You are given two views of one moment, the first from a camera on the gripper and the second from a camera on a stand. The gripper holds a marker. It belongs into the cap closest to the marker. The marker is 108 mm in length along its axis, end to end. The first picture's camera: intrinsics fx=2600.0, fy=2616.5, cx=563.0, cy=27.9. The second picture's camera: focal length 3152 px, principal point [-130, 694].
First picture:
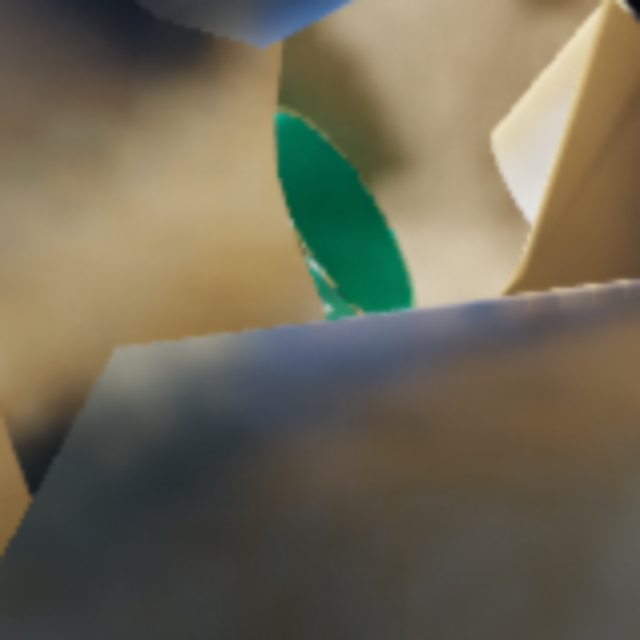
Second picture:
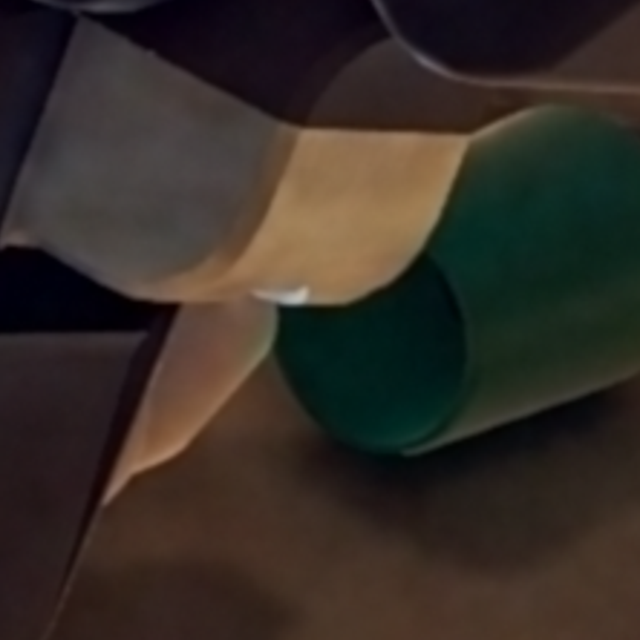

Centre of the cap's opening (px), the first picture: [339, 219]
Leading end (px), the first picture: [531, 190]
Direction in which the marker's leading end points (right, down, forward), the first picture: [-0.83, 0.51, 0.22]
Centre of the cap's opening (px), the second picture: [368, 332]
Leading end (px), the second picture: [224, 305]
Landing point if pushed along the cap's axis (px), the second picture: [338, 260]
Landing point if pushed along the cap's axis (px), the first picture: [370, 291]

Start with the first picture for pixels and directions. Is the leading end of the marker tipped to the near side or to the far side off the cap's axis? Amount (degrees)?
0°

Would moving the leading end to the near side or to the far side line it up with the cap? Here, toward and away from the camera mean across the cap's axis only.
Far side

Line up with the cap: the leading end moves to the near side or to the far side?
Far side
